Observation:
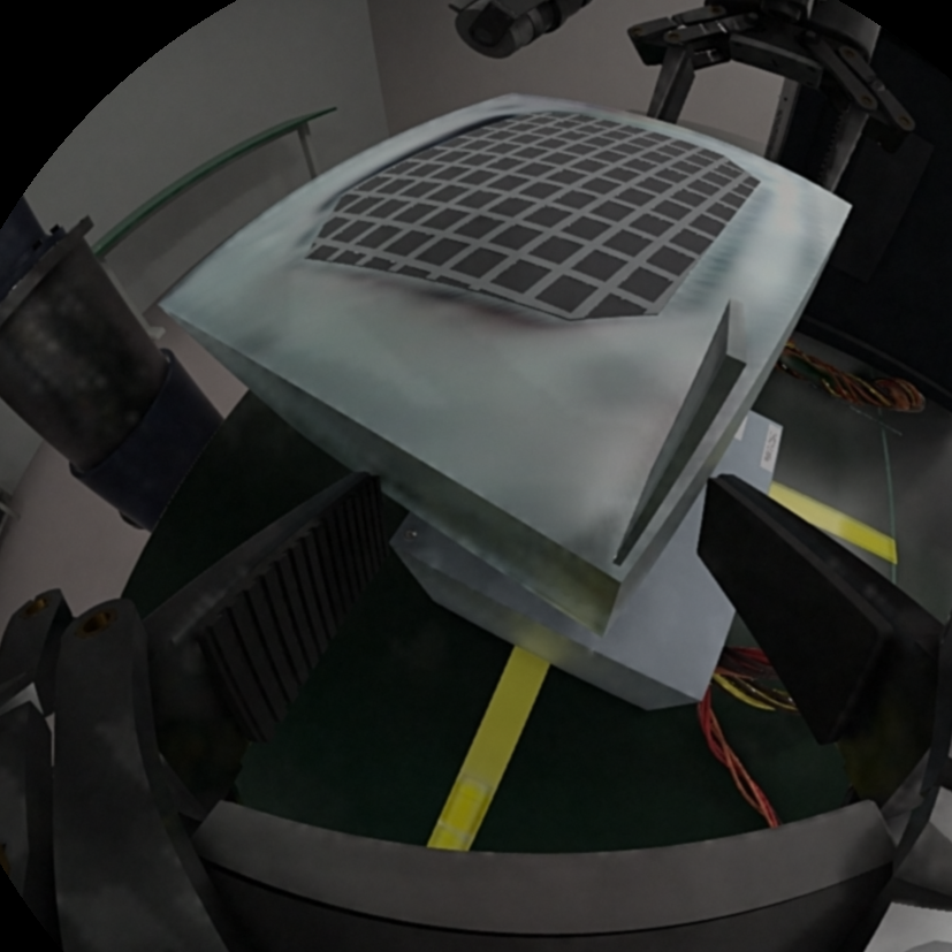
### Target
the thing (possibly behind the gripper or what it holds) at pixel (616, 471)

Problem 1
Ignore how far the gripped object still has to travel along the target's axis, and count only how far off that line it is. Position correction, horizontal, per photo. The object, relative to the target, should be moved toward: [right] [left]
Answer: Right
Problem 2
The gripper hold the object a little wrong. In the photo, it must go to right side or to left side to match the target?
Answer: Right side
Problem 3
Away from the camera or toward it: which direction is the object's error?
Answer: Away from the camera.
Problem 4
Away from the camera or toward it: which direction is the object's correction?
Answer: Toward the camera.
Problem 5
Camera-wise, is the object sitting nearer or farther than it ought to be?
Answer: farther
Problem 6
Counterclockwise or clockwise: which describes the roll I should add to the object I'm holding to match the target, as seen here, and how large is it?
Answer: Counterclockwise, 6°.
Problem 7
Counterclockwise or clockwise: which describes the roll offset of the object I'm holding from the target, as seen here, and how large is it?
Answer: Clockwise, 6°.
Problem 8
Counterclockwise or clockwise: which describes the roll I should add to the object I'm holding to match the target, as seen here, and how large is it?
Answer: Counterclockwise, 6°.
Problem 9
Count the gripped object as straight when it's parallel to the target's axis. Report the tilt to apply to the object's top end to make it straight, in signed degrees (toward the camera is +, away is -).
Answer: -6°
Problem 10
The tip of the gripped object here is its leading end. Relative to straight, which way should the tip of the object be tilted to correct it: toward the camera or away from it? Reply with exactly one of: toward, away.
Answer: toward
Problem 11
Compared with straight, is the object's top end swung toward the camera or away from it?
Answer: The top end is swung toward the camera.
